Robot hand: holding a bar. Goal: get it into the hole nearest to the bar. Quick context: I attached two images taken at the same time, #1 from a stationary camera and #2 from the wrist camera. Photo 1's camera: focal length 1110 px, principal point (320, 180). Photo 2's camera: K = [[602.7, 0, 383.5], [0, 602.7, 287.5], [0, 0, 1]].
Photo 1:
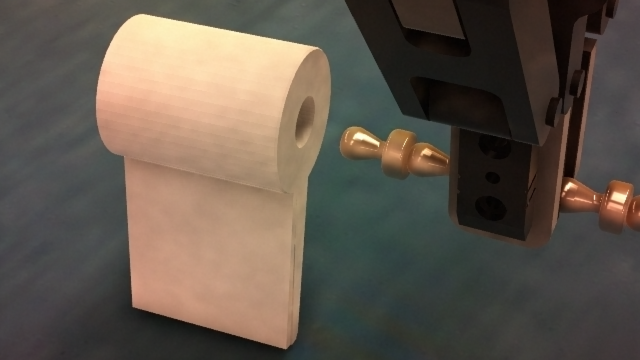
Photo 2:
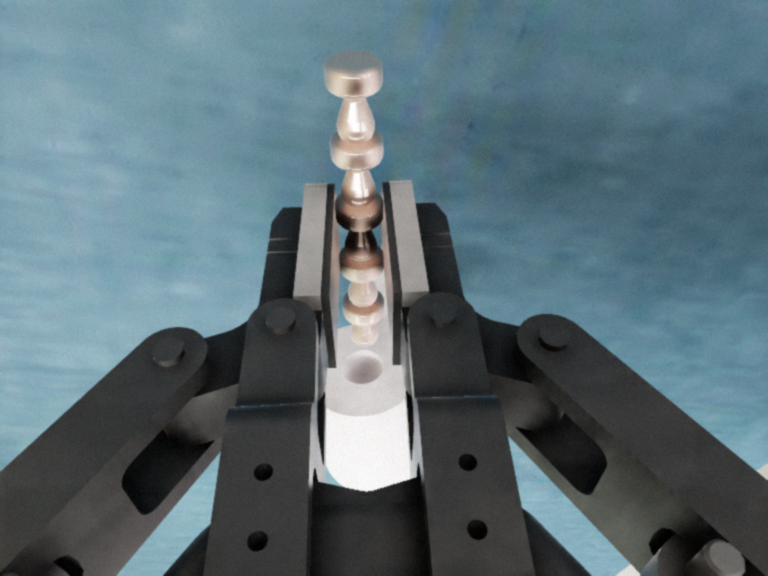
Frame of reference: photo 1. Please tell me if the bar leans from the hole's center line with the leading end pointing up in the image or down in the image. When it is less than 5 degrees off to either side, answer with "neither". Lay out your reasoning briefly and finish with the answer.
Leading end at (343, 140)
50 mm back along its center line: (561, 194)
If it were straight, that would be at (564, 188)
The difference has a component of 6.4 px down in the image
At about 4.72 px/mm, that's 6.4 / 4.72 = 1.4 mm
Its back end leans asin(1.4 / 50) = 2° that way, so its leading end points up in the image
=> neither

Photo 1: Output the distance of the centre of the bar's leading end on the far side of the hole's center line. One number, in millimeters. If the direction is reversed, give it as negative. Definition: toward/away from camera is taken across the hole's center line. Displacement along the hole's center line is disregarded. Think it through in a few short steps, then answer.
Photo 1: leading end at (343, 140), hole at (305, 121)
Photo 2: leading end at (364, 339), hole at (362, 366)
Let g be the gap along the axis, d the offset away from photo 1's camera, and s the offset downward in photo 1
s ≈ 2.5 mm
In photo 1 it looks 9.4 mm out along the axis: 0.95 g + 0.31 d = 9.4
In photo 2 it looks 1.7 mm across the axis (right is positive): -0.7 d + 0.71 s = 1.7
Solving: g = 9.9 mm, d = 0.1 mm
=> 0.1

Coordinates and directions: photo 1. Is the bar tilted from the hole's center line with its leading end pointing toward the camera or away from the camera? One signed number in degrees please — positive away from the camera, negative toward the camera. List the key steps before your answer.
If it were straight, the bar would be seen about 74° from end-on
It's seen about 71° from end-on
Its back end leans 74 - 71 = 3° toward the camera, so its leading end points away from the camera
=> 3

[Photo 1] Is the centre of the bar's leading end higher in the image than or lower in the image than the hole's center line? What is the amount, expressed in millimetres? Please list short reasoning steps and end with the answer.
Leading end at (343, 140), hole at (305, 121)
Gap along the axis ≈ 9.8 mm
Pushed straight in, it lands at (303, 132)
Its miss has a component of 10.8 px down in the image
Scale that way ≈ 4.38 px/mm
Offset = 10.8 / 4.38 = 2.5 mm
=> 2.5 mm lower

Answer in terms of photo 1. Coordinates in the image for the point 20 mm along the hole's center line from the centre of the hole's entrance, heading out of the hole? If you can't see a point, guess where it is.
(388, 139)

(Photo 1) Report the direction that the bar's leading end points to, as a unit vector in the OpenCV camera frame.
[-0.91, -0.24, 0.33]

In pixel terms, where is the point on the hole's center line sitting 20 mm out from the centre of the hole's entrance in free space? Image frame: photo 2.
(356, 320)

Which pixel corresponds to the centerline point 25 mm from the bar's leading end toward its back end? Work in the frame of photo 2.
(362, 274)

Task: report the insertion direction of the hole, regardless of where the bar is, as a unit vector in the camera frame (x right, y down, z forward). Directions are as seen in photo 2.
[0.06, 0.71, 0.71]

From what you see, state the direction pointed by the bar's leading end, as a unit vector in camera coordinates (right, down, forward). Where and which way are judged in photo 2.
[0.00, 0.70, 0.71]

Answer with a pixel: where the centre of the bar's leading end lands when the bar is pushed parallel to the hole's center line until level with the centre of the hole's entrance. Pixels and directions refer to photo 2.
(367, 360)
